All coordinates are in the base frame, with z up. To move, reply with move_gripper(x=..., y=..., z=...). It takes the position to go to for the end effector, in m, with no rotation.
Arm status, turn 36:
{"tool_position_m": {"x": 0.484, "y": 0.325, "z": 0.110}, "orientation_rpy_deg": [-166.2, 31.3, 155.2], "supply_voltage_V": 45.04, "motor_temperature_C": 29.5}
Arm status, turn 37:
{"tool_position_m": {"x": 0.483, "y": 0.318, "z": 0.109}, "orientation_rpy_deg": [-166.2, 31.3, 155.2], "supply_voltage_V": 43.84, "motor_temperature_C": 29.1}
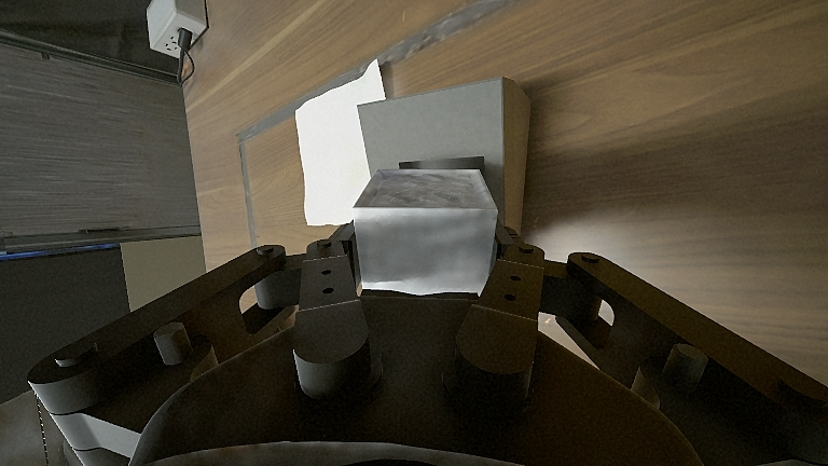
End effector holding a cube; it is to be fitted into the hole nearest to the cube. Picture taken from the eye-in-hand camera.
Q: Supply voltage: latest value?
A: 43.84 V
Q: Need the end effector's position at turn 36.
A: {"x": 0.484, "y": 0.325, "z": 0.110}
